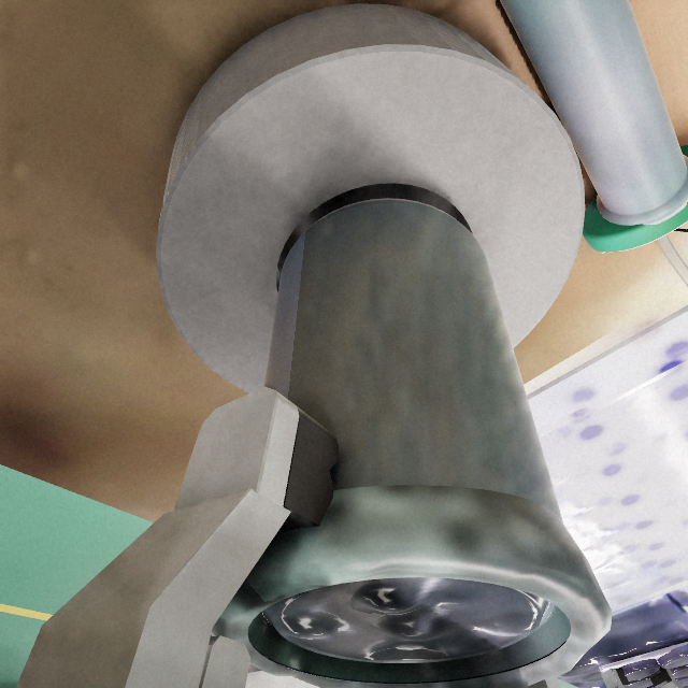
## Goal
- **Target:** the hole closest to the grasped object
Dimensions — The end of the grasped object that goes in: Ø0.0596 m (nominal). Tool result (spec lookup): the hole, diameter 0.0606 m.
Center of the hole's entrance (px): [377, 276]
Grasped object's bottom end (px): [383, 284]
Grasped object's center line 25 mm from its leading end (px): [387, 345]
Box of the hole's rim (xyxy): [276, 183, 475, 349]
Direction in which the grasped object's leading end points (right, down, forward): [0.01, -0.71, 0.71]
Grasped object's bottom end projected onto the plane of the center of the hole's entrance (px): [379, 272]
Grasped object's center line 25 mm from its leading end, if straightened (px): [402, 342]

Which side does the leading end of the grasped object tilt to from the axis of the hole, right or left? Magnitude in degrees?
9° right

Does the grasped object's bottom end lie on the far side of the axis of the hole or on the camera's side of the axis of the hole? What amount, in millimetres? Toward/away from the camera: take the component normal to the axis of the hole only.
1.3 mm to the camera's side
